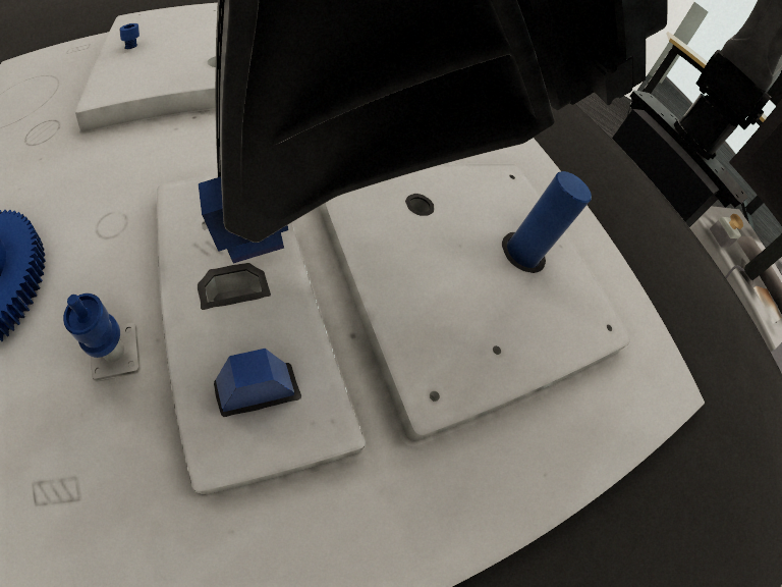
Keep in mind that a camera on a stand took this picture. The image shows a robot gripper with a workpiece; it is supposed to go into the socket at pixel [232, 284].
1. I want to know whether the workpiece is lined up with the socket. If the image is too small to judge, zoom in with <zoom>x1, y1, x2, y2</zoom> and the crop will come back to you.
<zoom>180, 210, 350, 380</zoom>
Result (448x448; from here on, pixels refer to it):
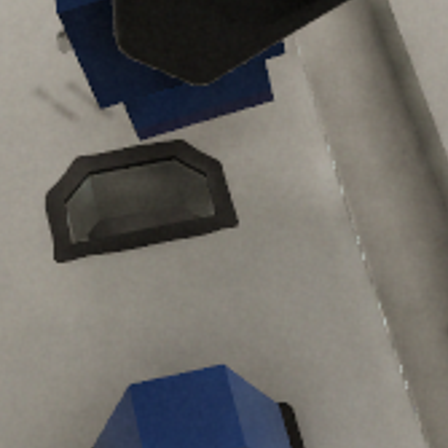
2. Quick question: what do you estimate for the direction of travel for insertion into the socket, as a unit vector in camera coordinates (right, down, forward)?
[-0.24, 0.53, 0.82]
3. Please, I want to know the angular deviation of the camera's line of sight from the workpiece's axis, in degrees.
37
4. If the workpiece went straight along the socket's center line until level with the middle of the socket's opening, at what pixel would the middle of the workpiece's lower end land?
x=203, y=158
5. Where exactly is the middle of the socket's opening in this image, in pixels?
x=137, y=195
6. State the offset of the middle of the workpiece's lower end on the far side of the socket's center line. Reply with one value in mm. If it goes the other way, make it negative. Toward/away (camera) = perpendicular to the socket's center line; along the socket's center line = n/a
4.6
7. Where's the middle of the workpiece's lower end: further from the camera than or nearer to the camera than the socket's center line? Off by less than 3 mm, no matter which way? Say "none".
further
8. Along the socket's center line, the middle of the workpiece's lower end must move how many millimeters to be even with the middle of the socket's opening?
12.9 mm
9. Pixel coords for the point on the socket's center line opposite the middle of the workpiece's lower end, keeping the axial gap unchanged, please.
x=128, y=133
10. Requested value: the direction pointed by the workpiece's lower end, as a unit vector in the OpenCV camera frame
[-0.09, 0.48, 0.87]
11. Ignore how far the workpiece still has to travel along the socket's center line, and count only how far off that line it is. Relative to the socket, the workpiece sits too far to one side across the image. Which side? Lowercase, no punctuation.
right
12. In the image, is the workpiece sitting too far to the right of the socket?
Yes
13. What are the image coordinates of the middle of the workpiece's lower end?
x=200, y=94
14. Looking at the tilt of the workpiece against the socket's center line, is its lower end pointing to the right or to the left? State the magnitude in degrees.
10° right
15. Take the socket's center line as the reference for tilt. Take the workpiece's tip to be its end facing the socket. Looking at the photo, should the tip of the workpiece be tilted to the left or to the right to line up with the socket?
To the left.
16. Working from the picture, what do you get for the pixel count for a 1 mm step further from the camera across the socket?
6.7
